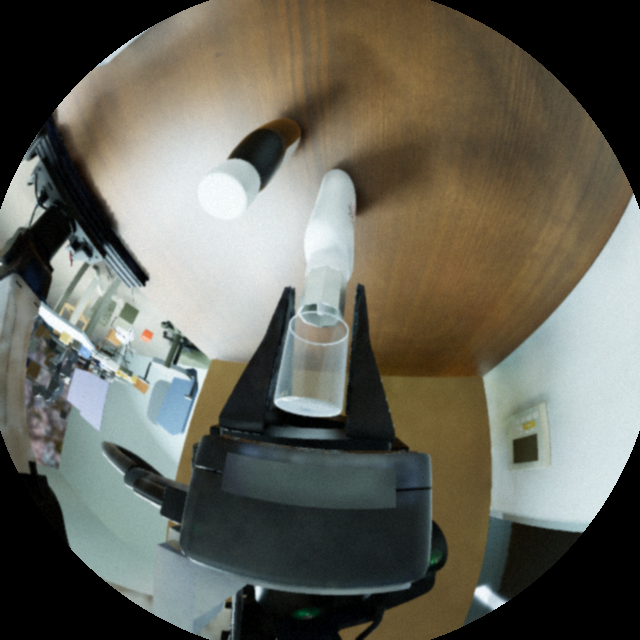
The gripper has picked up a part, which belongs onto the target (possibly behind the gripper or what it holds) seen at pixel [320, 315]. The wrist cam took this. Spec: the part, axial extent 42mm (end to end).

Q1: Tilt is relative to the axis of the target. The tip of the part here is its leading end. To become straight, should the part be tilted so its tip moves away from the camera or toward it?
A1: It should be tilted so its tip moves toward the camera.

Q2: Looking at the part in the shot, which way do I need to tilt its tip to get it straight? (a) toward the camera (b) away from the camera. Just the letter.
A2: a

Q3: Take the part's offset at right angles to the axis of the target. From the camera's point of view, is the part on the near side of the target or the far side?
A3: The near side.
